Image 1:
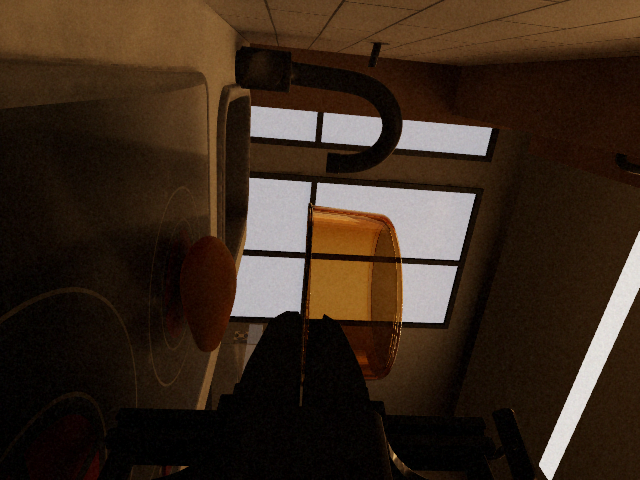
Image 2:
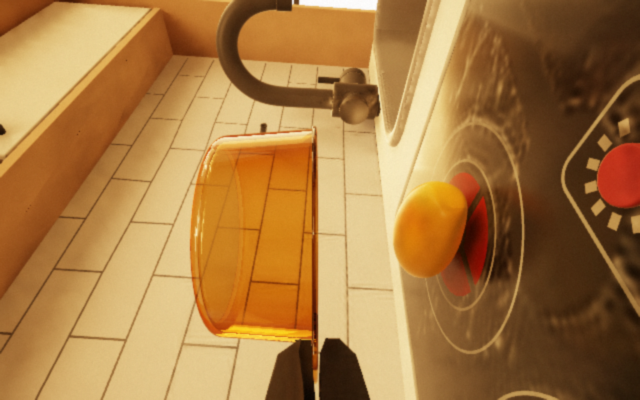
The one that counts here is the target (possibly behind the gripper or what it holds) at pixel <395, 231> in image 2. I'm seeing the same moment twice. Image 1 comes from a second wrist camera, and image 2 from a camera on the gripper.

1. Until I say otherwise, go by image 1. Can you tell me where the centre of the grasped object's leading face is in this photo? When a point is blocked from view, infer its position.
[304, 291]
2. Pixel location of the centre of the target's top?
[235, 285]
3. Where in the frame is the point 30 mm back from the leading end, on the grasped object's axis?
[366, 294]
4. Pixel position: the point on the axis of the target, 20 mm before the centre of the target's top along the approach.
[278, 287]
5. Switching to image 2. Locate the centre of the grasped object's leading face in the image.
[316, 233]
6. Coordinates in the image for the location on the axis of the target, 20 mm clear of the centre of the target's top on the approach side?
[347, 228]
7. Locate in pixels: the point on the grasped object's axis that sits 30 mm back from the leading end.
[242, 233]
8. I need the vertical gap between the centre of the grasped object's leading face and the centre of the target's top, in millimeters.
32.6 mm
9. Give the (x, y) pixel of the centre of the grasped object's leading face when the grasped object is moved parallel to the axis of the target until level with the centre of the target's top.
[396, 238]
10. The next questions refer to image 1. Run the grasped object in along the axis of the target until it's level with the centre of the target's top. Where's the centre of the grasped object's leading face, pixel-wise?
[235, 288]
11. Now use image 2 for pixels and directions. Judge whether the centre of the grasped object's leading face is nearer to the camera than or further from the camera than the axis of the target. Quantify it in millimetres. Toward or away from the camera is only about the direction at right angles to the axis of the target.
nearer, 1.9 mm
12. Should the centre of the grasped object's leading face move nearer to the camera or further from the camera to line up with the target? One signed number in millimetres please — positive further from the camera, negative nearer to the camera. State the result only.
+1.9
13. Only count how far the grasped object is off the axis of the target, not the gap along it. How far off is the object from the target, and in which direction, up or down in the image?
2.9 mm down
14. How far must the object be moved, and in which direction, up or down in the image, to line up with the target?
2.9 mm up
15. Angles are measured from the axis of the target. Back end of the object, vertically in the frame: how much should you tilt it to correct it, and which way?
4°, up
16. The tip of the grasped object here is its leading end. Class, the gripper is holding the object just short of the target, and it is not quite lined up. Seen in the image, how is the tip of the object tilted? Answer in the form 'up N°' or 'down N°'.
up 4°
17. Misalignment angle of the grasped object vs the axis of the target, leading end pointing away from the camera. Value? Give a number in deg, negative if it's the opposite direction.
0
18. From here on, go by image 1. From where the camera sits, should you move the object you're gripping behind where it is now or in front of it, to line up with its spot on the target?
Behind
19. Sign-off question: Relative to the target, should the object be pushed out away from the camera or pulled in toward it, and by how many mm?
Out away from the camera, 3.2 mm
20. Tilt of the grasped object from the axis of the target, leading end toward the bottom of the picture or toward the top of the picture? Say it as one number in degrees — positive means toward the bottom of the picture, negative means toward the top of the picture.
0
